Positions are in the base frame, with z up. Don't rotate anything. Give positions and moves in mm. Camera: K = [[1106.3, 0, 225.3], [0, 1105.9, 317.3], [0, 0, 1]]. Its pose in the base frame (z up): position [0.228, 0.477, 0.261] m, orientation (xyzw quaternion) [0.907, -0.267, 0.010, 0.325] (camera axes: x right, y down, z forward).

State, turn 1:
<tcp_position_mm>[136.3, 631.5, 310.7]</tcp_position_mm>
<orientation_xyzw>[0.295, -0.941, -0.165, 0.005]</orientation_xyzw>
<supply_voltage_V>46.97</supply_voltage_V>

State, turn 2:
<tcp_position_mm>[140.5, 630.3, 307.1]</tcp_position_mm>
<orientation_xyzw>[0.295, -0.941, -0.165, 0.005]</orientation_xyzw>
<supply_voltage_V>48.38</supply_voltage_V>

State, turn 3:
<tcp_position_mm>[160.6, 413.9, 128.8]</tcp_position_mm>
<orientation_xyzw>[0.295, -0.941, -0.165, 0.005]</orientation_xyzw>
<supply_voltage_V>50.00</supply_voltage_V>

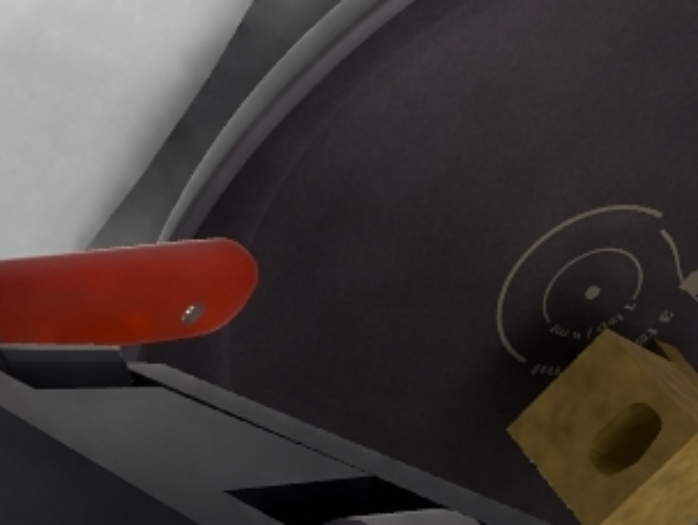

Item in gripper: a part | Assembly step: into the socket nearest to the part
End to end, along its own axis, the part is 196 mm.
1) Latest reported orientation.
[0.295, -0.941, -0.165, 0.005]

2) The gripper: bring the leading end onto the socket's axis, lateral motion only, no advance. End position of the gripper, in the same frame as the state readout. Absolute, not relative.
[159.7, 413.0, 130.6]
